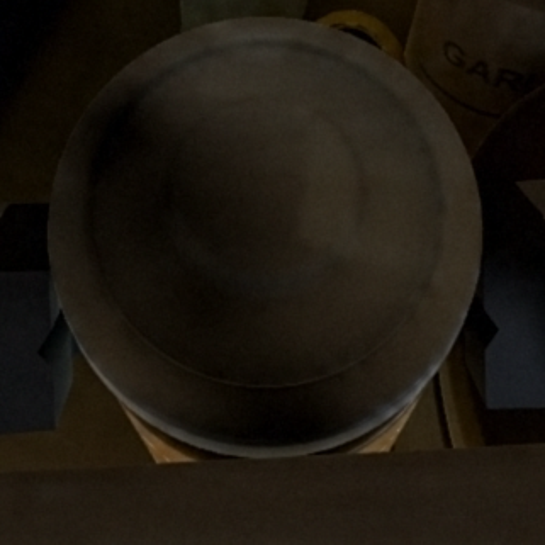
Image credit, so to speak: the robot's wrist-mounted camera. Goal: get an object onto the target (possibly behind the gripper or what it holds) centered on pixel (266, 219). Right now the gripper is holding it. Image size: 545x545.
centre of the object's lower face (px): [264, 191]
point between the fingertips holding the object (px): [264, 237]
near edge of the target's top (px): [271, 477]
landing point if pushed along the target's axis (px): [264, 218]

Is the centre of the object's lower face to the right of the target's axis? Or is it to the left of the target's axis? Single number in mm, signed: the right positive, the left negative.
-0.2

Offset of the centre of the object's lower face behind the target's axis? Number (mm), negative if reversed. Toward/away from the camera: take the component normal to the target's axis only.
0.2

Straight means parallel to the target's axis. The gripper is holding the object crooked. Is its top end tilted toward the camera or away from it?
away

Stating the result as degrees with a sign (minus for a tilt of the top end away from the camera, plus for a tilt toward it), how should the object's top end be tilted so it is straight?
+4°
